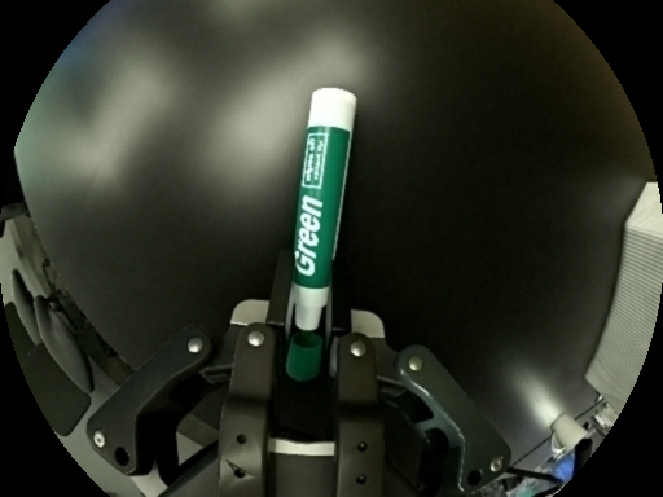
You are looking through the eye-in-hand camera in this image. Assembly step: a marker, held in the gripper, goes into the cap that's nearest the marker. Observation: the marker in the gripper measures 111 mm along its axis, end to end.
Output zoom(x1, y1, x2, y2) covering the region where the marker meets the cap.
zoom(250, 270, 380, 400)
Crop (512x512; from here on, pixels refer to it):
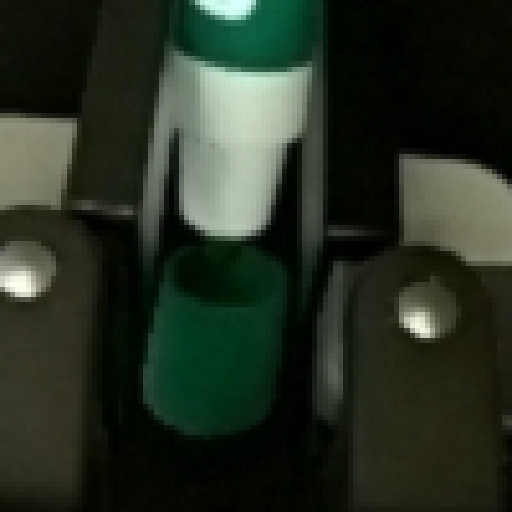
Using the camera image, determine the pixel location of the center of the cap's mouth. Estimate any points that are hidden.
(226, 273)
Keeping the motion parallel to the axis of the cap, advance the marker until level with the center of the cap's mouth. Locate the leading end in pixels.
(220, 275)
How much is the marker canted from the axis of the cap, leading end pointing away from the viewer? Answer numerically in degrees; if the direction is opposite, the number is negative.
0
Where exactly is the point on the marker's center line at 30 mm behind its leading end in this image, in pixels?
(243, 44)
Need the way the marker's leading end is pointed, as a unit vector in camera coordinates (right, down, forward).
[-0.13, 0.96, 0.24]
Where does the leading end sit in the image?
(221, 259)
